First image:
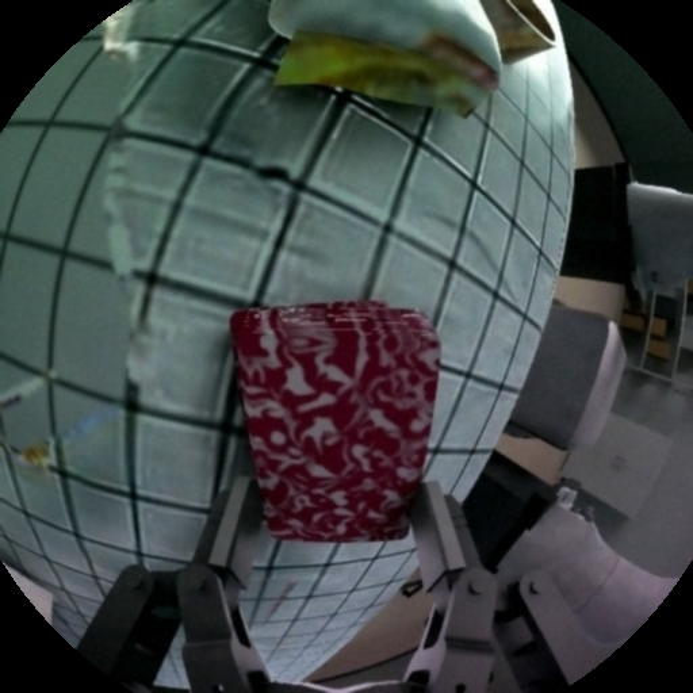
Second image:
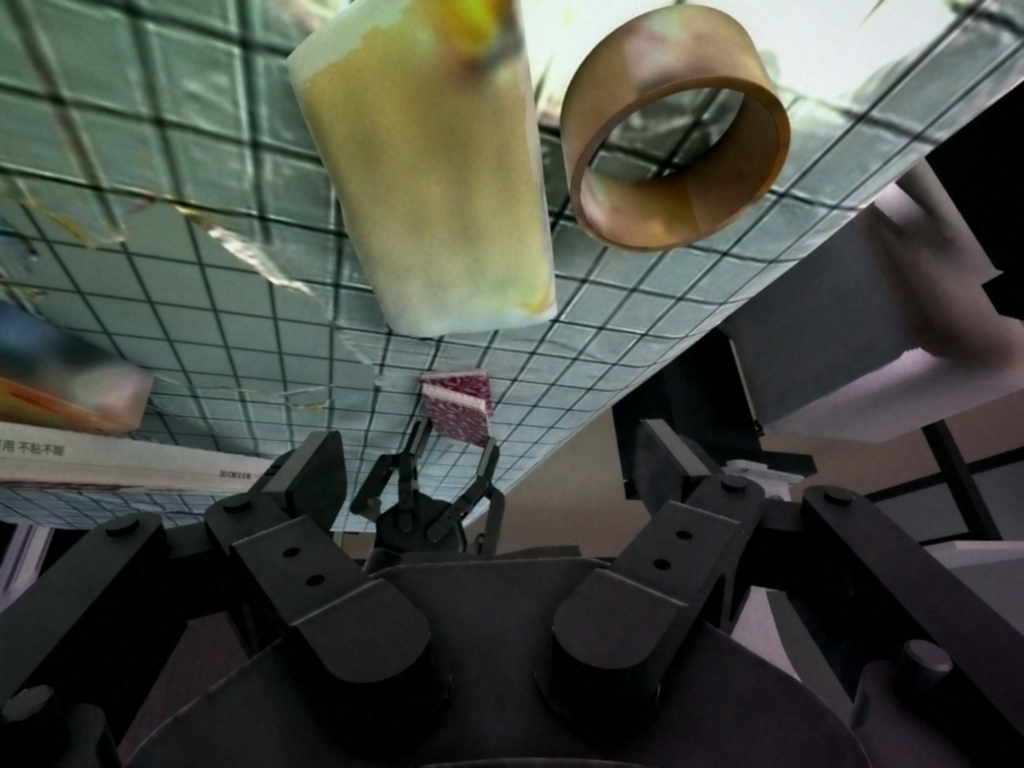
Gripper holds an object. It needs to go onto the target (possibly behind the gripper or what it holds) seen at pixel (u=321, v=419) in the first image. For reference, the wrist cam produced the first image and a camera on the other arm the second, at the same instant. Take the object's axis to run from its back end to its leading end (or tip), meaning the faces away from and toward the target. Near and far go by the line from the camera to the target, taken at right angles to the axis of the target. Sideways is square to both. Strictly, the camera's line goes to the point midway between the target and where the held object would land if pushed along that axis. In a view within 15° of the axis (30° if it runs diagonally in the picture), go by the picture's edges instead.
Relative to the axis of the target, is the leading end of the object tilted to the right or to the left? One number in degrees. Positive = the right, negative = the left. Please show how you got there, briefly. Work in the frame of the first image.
Leading end at (335, 438)
10 mm back along its center line: (335, 455)
If it were straight, that would be at (346, 454)
The difference has a component of 9.9 px to the left
At about 3.17 px/mm, that's 9.9 / 3.17 = 3.1 mm
Its back end leans asin(3.1 / 10) = 18° that way, so its leading end points to the right
=> 18
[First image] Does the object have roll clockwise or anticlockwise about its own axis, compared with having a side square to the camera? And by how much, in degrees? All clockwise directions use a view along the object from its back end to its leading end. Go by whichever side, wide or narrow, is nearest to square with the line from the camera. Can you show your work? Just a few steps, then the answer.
Across its leading end, its midline runs from (253, 436) to (417, 435)
Square to the camera, that would run from (253, 434) to (417, 437)
So it's rolled about 2° anticlockwise
=> 2° anticlockwise
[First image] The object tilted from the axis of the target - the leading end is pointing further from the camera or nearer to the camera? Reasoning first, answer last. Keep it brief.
Leading end at (335, 438)
10 mm back along its center line: (335, 455)
If it were straight, that would be at (346, 454)
The difference has a component of 4.3 px nearer to the camera
At about 2.34 px/mm, that's 4.3 / 2.34 = 1.8 mm
Its back end leans asin(1.8 / 10) = 10° that way, so its leading end points further from the camera
=> further
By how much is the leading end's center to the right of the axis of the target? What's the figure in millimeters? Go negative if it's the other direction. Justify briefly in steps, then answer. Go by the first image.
Leading end at (335, 438), target at (321, 419)
Gap along the axis ≈ 14.1 mm
Pushed straight on, it lands at (322, 419)
Its miss has a component of 0.5 px to the right
Scale that way ≈ 2.58 px/mm
Offset = 0.5 / 2.58 = 0.2 mm
=> 0.2
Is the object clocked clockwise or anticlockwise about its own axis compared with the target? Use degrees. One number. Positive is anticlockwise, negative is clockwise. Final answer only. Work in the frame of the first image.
-2
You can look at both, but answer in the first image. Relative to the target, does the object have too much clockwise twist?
Yes.
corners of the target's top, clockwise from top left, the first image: (227, 311), (389, 297), (383, 481), (266, 513)
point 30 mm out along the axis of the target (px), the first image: (353, 464)
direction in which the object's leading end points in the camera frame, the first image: [-0.03, -0.24, 0.97]
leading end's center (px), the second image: (459, 413)
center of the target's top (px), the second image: (459, 399)
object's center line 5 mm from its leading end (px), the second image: (457, 418)
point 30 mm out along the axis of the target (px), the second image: (459, 429)
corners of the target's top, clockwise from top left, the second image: (416, 379), (485, 374), (494, 416), (436, 420)
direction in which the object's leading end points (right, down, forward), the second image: [0.31, -0.84, 0.45]
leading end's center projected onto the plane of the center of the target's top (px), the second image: (459, 399)
